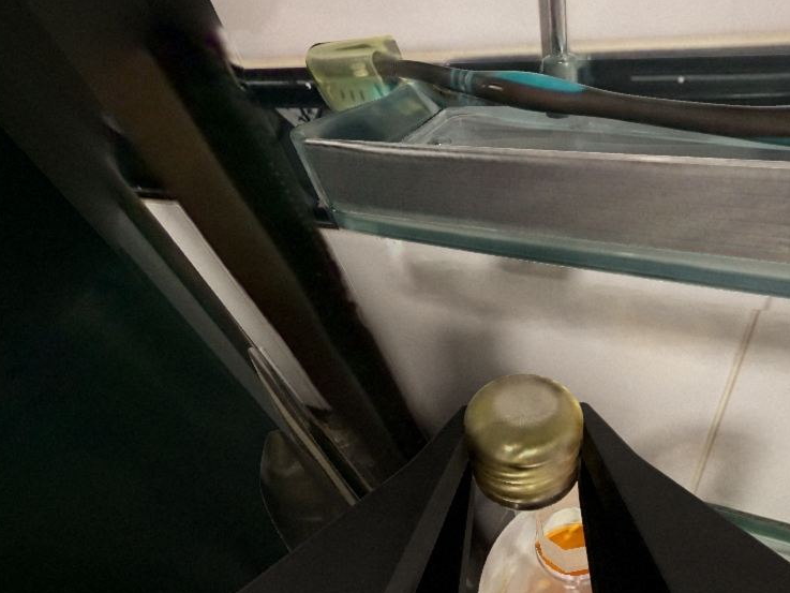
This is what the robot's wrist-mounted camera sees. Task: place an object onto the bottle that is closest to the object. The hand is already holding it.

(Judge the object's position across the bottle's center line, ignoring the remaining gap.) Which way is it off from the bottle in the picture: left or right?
Left

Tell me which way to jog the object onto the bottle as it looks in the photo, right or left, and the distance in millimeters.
Right, 10.1 millimeters

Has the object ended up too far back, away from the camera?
Yes

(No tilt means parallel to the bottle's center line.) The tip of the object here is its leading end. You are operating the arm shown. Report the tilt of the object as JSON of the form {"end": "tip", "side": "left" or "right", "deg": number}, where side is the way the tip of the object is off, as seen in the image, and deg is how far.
{"end": "tip", "side": "left", "deg": 6}

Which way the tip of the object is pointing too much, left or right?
It points too much to the left.
